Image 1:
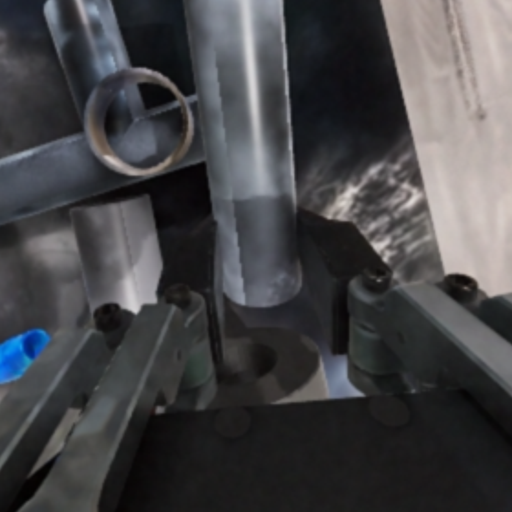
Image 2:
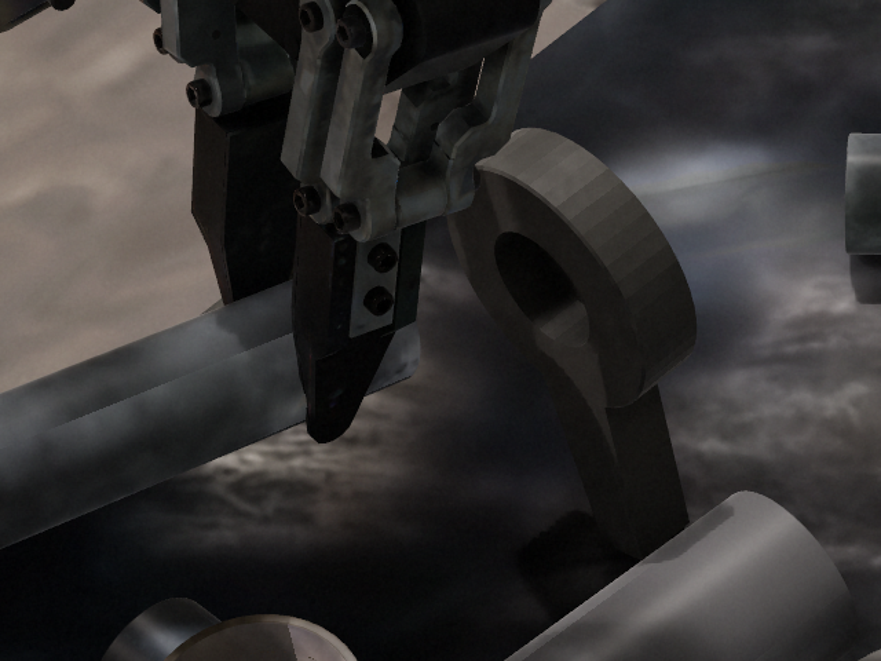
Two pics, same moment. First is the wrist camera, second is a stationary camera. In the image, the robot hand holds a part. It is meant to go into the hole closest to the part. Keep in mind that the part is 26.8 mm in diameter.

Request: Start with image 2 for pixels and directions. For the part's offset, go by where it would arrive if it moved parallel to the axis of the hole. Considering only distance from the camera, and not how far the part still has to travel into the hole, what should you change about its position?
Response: Move it closer to the camera
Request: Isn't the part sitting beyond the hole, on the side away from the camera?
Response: Yes
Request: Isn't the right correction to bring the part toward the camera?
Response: Yes
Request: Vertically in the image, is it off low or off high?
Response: High
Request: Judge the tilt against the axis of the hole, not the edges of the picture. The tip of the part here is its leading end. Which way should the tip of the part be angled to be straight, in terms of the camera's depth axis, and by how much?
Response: Toward the camera, 6°
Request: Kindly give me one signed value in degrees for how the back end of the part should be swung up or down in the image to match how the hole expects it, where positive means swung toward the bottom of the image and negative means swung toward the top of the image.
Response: +13°
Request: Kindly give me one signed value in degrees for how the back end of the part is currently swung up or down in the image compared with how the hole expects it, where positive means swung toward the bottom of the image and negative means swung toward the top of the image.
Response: -13°
